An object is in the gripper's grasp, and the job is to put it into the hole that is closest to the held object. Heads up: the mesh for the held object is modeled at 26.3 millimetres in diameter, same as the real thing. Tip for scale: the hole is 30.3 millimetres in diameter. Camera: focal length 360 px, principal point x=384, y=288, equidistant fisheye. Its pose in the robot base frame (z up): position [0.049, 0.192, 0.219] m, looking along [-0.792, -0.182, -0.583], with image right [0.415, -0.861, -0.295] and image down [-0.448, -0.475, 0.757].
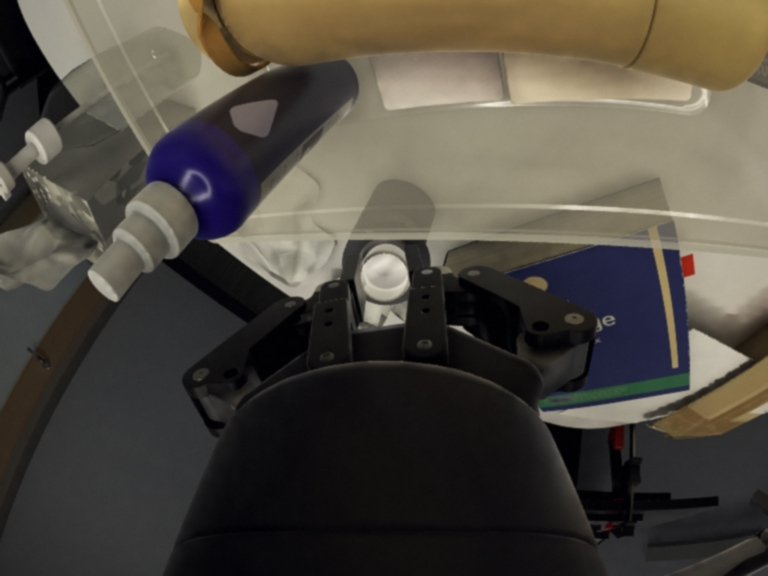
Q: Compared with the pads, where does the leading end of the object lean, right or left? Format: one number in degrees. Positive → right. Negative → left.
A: -1
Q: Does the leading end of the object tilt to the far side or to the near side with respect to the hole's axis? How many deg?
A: Far side, 10 degrees
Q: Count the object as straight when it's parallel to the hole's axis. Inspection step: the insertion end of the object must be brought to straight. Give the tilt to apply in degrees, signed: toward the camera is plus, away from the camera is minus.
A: 10°
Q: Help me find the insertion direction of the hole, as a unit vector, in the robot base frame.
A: [-0.58, 0.00, -0.81]
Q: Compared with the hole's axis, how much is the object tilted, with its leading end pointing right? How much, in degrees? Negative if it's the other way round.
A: 2
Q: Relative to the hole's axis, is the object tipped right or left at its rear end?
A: Left
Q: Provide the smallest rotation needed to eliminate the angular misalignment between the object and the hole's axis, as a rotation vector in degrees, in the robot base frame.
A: [6, -8, -4]
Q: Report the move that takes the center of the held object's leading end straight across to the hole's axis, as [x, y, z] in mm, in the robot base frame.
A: [-0.2, -0.1, 0.1]
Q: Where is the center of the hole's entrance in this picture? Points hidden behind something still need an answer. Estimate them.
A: x=386, y=264
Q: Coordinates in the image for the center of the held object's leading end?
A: x=386, y=266
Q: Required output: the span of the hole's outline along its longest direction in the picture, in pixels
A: 51 px
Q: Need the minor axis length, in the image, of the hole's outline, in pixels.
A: 49 px
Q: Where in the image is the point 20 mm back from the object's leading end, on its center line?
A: x=385, y=271
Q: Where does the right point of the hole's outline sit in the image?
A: x=412, y=264
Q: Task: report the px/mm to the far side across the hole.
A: 1.6
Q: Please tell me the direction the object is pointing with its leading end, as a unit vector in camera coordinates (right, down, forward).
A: [0.03, -0.18, 0.98]
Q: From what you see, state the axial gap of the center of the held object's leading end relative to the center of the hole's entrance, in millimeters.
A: 4.6 mm
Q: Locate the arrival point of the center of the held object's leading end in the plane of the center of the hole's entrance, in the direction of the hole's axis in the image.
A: x=386, y=264
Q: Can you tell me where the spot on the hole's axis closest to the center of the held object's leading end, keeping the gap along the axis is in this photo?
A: x=386, y=267
